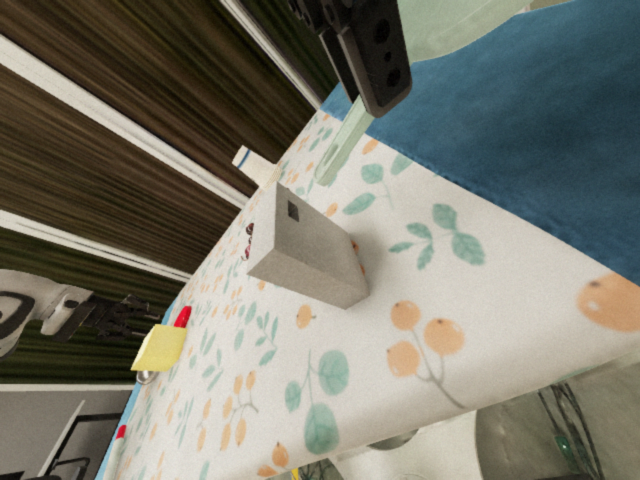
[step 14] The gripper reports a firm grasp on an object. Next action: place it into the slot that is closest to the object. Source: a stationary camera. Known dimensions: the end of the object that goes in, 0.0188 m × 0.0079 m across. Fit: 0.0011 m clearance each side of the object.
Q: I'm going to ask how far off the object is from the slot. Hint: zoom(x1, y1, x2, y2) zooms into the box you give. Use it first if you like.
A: zoom(250, 90, 420, 260)
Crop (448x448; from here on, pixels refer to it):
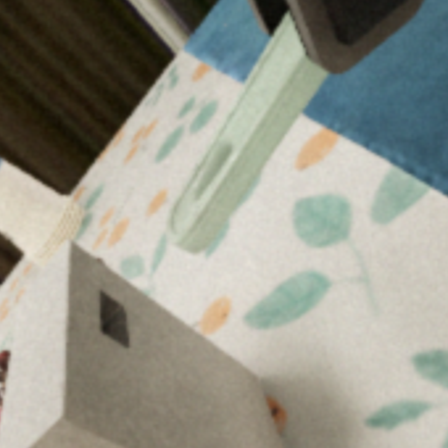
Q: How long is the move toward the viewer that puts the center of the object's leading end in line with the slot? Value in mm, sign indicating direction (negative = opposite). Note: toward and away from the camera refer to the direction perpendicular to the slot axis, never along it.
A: 4
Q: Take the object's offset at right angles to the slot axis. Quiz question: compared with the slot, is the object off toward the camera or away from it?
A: Away from it
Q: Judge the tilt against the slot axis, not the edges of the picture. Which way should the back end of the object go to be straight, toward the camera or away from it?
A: Away from the camera, by 5°.
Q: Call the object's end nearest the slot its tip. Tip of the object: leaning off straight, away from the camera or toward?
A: Away
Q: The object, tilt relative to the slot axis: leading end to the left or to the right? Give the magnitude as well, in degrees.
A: right, 10°
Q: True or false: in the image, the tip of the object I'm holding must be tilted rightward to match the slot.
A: False
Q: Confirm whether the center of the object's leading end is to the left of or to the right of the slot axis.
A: left
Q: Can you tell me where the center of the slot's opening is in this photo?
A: (114,318)
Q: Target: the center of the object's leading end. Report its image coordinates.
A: (178,242)
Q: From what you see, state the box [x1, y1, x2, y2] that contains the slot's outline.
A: [99, 289, 130, 350]
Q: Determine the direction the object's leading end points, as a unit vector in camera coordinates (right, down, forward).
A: [-0.54, 0.65, 0.53]
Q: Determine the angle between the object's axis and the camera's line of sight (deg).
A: 71°
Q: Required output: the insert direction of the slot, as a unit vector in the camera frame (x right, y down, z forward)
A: [-0.69, 0.58, 0.42]
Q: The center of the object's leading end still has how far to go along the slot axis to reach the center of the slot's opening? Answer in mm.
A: 28 mm
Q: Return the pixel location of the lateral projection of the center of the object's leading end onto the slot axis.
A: (181,249)
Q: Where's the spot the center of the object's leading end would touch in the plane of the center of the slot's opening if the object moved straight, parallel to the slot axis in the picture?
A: (113,310)
